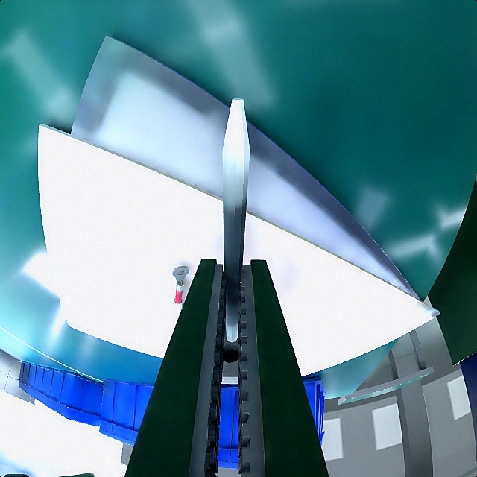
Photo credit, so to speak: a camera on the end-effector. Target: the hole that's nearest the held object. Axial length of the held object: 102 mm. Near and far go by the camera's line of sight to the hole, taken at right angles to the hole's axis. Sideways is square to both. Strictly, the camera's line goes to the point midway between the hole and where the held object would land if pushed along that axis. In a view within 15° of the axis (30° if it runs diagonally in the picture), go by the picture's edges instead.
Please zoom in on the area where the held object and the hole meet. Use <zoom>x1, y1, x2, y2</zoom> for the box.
<zoom>180, 300, 280, 400</zoom>
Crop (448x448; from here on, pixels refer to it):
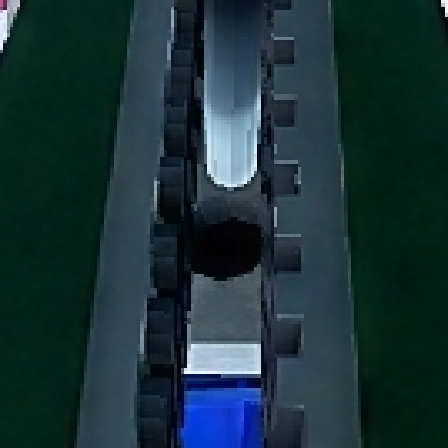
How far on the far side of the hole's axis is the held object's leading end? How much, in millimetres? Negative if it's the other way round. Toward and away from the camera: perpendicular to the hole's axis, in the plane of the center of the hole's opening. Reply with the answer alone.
2
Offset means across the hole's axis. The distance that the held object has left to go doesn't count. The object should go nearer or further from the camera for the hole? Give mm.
Nearer, 2 mm.
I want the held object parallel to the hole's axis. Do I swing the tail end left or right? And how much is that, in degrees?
left, 7°
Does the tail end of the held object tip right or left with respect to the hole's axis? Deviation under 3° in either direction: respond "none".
right
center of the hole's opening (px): [223, 237]
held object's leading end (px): [231, 168]
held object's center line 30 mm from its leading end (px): [233, 42]
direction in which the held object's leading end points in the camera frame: [-0.03, 0.72, 0.69]
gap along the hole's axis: 15 mm
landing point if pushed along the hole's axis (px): [245, 209]
